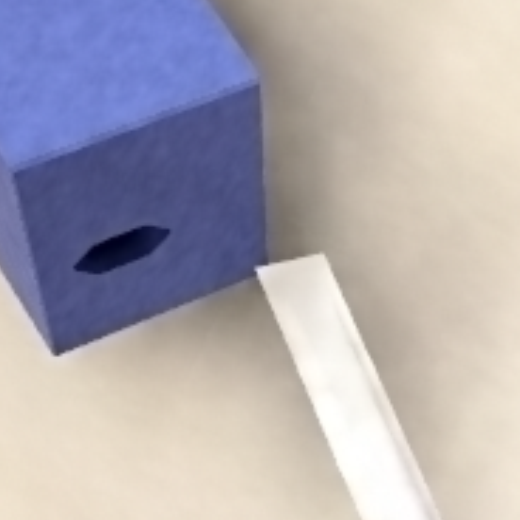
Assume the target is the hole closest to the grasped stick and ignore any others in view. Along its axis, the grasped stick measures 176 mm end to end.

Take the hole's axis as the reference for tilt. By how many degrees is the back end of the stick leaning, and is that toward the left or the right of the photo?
9.0°, toward the left.
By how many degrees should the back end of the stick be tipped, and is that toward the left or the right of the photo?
9.0°, toward the right.
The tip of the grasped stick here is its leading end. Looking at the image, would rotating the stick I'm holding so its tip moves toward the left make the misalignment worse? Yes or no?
No
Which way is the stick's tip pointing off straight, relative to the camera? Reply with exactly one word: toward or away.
away
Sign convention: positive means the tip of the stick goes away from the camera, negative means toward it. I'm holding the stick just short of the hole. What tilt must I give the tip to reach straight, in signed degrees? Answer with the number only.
-5.3
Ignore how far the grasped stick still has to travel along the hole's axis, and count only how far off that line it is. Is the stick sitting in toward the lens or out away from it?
out
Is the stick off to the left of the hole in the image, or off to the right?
It's off to the right.
